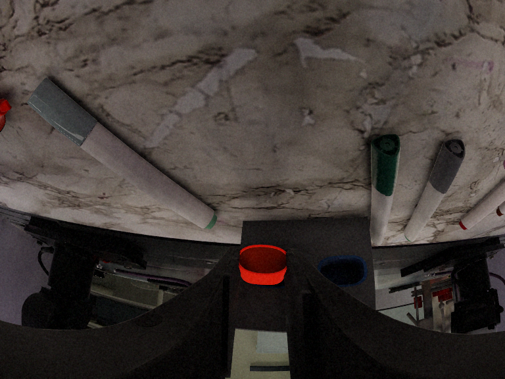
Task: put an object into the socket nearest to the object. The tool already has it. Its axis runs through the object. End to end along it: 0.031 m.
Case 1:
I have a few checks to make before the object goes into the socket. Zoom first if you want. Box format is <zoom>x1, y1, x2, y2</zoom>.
<zoom>200, 200, 330, 330</zoom>
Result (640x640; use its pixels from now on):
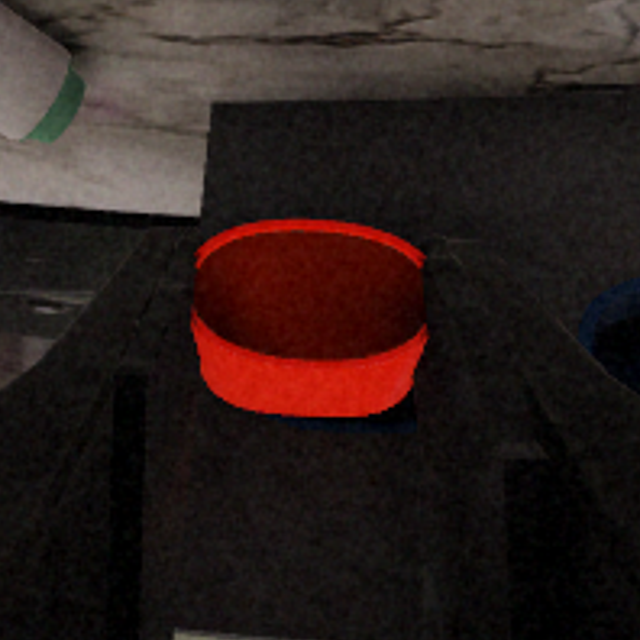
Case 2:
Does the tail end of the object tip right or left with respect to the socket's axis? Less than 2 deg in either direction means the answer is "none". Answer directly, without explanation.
right
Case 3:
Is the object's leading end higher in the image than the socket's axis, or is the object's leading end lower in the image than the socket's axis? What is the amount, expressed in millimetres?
higher, 0.4 mm
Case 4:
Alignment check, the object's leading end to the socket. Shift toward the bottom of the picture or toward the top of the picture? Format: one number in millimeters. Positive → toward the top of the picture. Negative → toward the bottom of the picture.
-0.4
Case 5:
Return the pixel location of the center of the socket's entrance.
(361, 355)
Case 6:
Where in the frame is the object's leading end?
(308, 350)
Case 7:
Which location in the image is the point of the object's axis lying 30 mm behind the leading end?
(311, 294)
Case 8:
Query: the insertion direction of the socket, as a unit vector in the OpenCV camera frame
[0.21, 0.51, 0.83]
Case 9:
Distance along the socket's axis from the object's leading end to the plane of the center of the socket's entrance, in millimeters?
Hard to tell from nearly end-on: probably 0 to 14 mm. A side view would help.
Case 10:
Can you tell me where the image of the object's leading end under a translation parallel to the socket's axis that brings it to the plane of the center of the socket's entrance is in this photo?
(313, 355)
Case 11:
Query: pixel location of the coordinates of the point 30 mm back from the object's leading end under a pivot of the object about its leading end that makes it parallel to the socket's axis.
(257, 295)
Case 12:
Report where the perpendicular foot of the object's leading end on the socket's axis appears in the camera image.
(358, 350)
